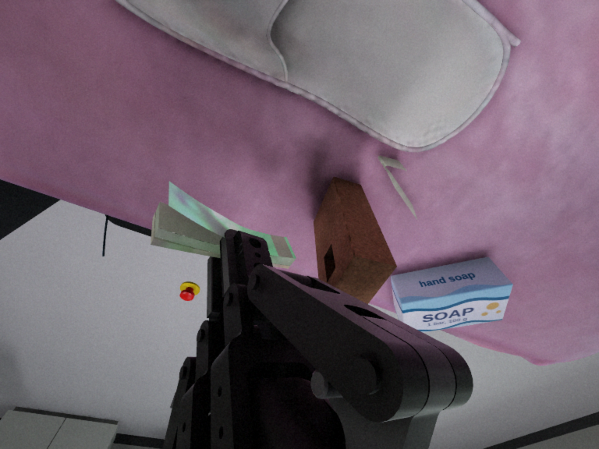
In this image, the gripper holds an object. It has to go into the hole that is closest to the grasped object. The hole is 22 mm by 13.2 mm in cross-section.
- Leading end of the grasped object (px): [287, 252]
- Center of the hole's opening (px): [329, 262]
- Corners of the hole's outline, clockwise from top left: [331, 243], [335, 268], [327, 282], [323, 257]
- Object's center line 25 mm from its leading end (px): [253, 244]
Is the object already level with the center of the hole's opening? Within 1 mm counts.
No
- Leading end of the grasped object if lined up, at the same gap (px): [289, 252]
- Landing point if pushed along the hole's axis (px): [325, 261]
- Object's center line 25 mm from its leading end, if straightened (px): [248, 243]
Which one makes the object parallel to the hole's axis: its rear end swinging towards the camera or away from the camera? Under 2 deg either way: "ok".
Away
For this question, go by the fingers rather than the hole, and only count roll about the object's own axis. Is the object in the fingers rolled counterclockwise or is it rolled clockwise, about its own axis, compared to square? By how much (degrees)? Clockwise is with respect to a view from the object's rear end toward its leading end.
1 deg counterclockwise
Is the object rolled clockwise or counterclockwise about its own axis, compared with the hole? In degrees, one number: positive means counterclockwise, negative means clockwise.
3
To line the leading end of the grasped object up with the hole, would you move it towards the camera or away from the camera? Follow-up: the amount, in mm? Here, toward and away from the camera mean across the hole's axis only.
7.4 mm towards
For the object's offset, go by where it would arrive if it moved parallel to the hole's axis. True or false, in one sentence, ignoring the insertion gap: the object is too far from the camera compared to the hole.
True, it is too far from the camera.
